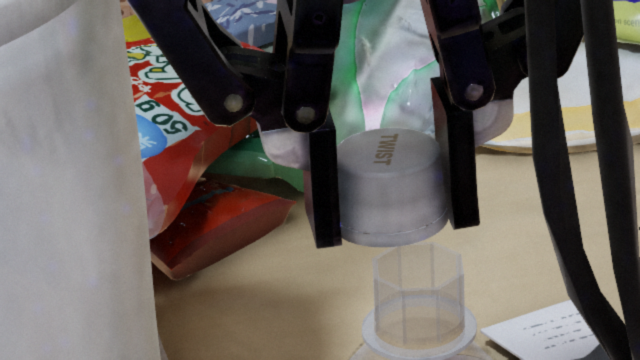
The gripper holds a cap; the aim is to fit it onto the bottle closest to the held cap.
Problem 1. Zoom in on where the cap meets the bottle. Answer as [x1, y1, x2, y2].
[270, 80, 550, 360]
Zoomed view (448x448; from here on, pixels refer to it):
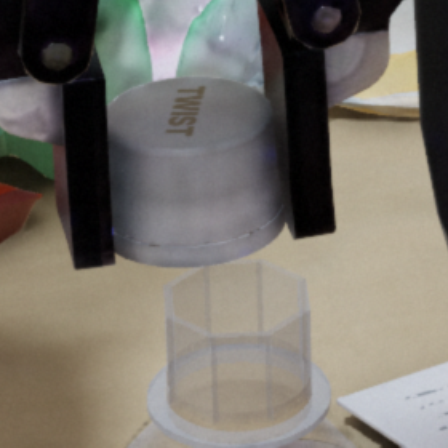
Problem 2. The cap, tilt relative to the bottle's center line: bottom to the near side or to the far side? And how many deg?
3° to the near side
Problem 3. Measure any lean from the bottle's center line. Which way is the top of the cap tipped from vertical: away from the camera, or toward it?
away
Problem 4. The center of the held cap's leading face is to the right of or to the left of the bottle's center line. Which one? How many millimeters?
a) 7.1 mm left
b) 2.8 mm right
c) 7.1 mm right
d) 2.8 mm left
a
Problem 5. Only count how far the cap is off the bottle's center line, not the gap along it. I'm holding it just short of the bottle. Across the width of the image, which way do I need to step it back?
To the right.
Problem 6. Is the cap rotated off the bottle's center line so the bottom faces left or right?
Right
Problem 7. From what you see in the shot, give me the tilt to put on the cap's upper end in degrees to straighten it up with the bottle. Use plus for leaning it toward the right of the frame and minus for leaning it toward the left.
2°
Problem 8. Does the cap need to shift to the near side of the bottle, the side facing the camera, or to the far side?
near
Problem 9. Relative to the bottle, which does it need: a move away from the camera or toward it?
toward
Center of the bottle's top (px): [236, 297]
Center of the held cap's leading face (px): [192, 223]
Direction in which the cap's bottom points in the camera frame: [0.08, 0.89, 0.45]
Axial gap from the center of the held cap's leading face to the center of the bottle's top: 13.8 mm
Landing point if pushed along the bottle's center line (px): [195, 291]
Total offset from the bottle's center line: 7.5 mm
